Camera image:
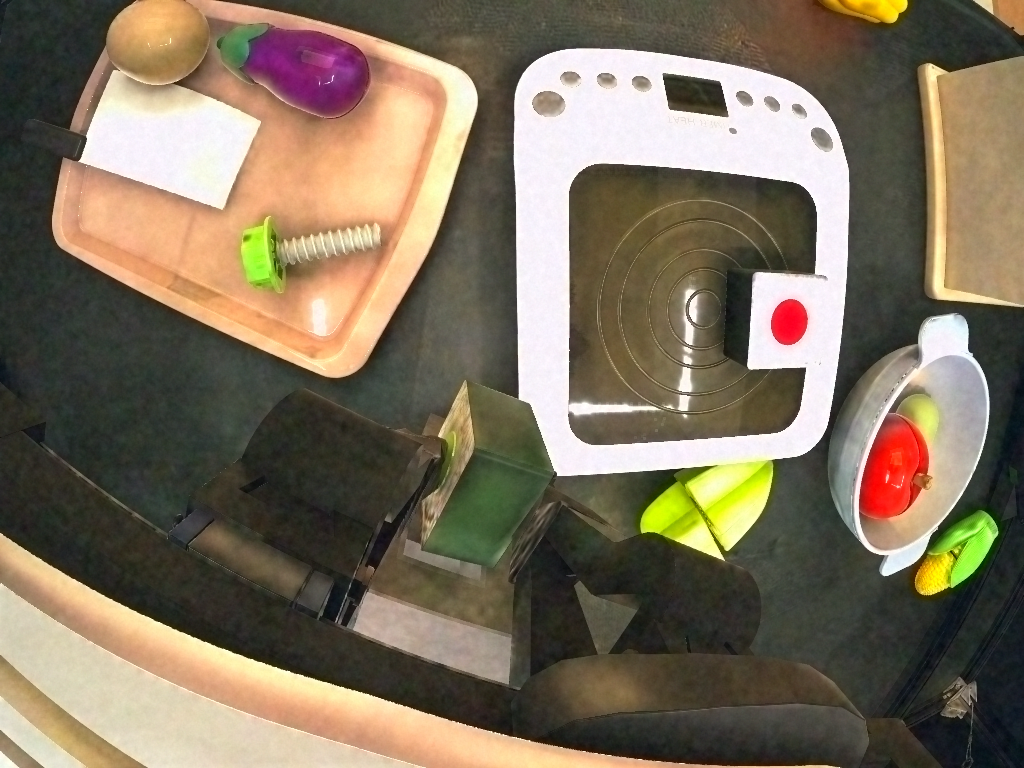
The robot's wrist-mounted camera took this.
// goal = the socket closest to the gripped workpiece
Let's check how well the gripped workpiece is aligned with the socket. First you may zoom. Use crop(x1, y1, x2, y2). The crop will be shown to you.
crop(280, 270, 610, 600)
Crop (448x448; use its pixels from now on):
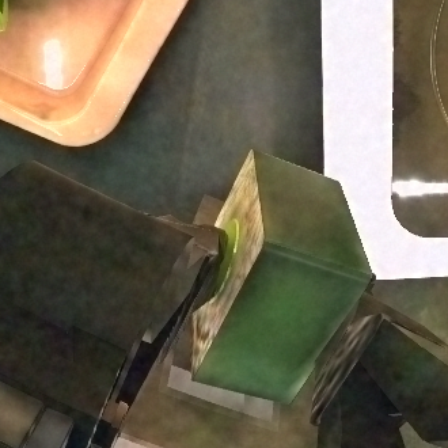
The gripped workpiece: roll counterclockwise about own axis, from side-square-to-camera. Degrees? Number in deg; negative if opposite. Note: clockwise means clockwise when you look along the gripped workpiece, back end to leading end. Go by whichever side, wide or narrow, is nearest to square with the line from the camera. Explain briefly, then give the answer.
Across its leading end, its midline runs from (190, 323) to (279, 348)
Square to the camera, that would run from (193, 313) to (277, 359)
So it's rolled about 21° counterclockwise
Answer: 21
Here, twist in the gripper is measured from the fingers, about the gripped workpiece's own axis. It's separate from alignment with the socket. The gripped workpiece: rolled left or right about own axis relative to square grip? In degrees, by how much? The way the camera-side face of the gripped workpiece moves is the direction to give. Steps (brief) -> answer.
Across its leading end, its midline runs from (190, 323) to (279, 348)
Square in the fingers, that would run from (191, 317) to (279, 355)
So it's rolled about 12° right
Answer: 12° right
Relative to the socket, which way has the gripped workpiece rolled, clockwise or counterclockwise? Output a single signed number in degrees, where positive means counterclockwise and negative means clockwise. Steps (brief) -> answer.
Across its leading end, its midline runs from (190, 323) to (279, 348)
Matched to the socket, that would run from (191, 318) to (279, 354)
So it's rolled about 10° counterclockwise
Answer: 10
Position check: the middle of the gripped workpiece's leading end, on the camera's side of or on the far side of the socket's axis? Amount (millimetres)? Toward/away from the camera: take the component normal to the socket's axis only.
0.1 mm to the camera's side
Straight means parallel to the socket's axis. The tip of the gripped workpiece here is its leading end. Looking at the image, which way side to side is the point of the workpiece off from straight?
Left
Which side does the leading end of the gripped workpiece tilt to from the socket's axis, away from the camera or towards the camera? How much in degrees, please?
6° away
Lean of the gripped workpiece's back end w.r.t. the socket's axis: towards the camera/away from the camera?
Towards
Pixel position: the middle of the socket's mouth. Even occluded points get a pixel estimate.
(227, 354)
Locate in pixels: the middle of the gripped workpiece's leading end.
(235, 336)
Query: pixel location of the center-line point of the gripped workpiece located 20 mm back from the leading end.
(271, 270)
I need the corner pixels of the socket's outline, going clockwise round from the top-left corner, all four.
(190, 296), (276, 328), (273, 423), (165, 385)
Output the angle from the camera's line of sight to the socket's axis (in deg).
57
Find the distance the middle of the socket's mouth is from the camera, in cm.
15.4 cm
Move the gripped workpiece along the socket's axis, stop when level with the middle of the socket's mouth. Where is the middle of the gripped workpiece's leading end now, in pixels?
(227, 354)
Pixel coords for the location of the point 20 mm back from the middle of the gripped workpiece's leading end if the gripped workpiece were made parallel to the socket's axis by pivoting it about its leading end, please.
(268, 264)
